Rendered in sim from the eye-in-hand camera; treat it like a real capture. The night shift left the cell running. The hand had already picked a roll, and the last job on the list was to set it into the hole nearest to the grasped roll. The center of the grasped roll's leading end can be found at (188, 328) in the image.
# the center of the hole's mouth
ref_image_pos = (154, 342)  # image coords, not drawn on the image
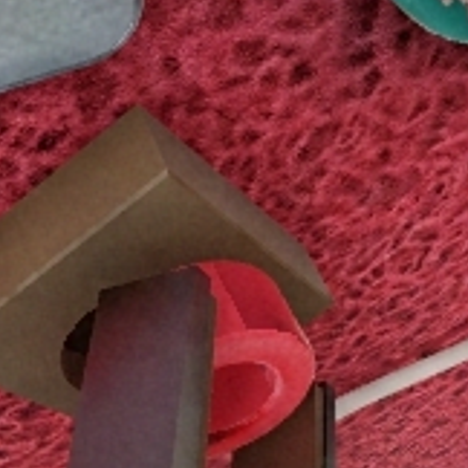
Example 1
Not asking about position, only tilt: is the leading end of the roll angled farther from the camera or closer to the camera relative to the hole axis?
farther

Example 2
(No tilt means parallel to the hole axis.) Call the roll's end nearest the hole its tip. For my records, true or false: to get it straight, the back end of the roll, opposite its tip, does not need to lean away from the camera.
False

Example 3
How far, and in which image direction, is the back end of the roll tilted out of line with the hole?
2° to the right

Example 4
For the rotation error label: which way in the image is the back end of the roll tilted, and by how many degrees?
Right, 2°

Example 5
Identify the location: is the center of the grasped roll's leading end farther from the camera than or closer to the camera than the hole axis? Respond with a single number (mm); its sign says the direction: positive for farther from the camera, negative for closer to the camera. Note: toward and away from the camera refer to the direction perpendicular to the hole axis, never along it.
-2

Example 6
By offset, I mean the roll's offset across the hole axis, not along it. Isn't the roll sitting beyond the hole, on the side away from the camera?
No

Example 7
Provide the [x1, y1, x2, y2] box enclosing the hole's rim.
[60, 277, 245, 399]

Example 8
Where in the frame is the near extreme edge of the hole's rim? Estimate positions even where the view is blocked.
(131, 288)

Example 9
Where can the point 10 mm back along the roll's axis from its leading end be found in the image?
(210, 375)

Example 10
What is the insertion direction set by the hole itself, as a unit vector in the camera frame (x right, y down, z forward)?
[-0.34, -0.66, 0.67]

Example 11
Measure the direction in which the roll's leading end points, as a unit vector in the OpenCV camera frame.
[-0.36, -0.61, 0.71]

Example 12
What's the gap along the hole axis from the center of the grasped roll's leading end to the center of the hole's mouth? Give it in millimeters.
1 mm

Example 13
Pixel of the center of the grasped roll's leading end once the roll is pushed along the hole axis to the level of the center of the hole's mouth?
(185, 321)

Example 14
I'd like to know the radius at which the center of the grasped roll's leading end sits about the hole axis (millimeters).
6
